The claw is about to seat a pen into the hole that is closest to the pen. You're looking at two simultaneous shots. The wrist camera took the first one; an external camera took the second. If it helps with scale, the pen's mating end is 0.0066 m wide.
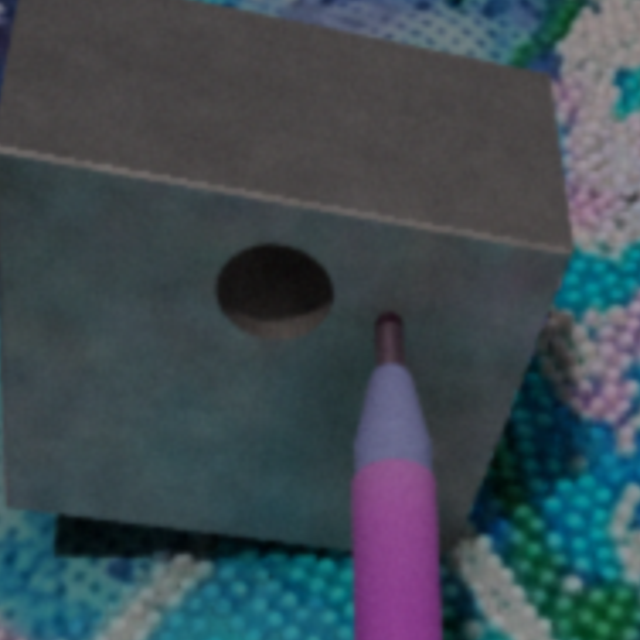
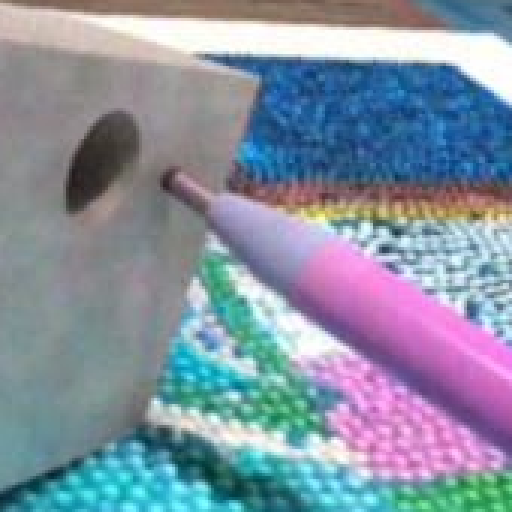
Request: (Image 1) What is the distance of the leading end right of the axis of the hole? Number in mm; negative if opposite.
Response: 10.0
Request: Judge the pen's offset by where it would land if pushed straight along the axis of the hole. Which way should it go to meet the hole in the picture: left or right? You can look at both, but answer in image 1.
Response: Left
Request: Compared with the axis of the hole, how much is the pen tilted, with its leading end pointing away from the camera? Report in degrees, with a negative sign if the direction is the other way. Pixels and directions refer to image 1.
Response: -11
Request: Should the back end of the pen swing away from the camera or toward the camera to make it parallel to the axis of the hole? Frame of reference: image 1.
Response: toward
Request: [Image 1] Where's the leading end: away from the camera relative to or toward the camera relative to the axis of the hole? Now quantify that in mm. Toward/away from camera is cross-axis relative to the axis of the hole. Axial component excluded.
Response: 2.2 mm away
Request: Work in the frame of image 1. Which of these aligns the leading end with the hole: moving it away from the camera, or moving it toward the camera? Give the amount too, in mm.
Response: 2.2 mm toward
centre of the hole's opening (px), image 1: (275, 293)
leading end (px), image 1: (389, 319)
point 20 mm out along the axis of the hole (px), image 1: (270, 466)
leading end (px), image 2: (166, 175)
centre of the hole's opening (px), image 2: (103, 171)
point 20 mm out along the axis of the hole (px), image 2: (310, 258)
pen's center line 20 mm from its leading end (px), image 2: (342, 292)
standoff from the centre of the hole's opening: 0.5 mm
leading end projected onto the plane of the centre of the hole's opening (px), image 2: (163, 174)
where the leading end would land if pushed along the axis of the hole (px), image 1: (388, 316)
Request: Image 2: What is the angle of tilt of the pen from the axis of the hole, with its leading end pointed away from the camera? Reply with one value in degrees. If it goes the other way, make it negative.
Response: -4
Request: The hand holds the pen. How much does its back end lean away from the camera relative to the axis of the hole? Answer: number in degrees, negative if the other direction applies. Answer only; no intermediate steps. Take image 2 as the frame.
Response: 4
